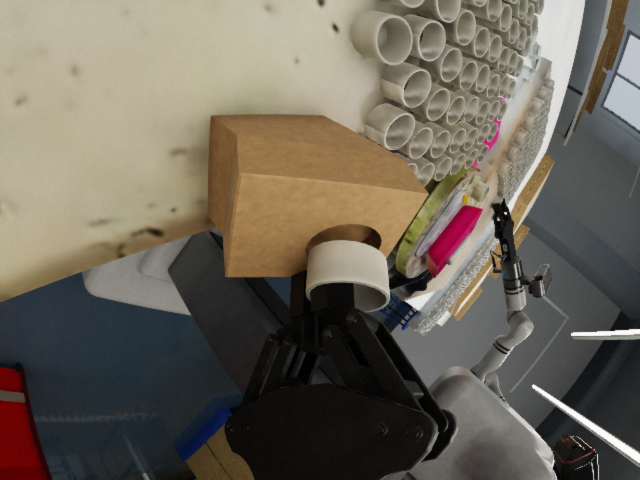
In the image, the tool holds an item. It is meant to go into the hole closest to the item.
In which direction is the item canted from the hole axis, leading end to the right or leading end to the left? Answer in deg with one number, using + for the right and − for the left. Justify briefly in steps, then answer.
Leading end at [348, 260]
10 mm back along its center line: [348, 281]
If it were straight, that would be at [355, 279]
The difference has a component of 7.0 px to the left
At about 2.48 px/mm, that's 7.0 / 2.48 = 2.8 mm
Its back end leans asin(2.8 / 10) = 16° that way, so its leading end points to the right
Final answer: 16
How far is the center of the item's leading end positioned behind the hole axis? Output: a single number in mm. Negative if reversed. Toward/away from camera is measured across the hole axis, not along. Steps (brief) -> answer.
Leading end at [348, 260], hole at [344, 247]
Gap along the axis ≈ 5.5 mm
Pushed straight in, it lands at [344, 250]
Its miss has a component of 2.4 px away from the viewer
Scale that way ≈ 1.37 px/mm
Offset = 2.4 / 1.37 = 1.8 mm
Final answer: 1.8
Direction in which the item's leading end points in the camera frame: [0.04, -0.80, 0.60]
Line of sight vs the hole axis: 54°
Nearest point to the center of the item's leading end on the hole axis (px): [348, 258]
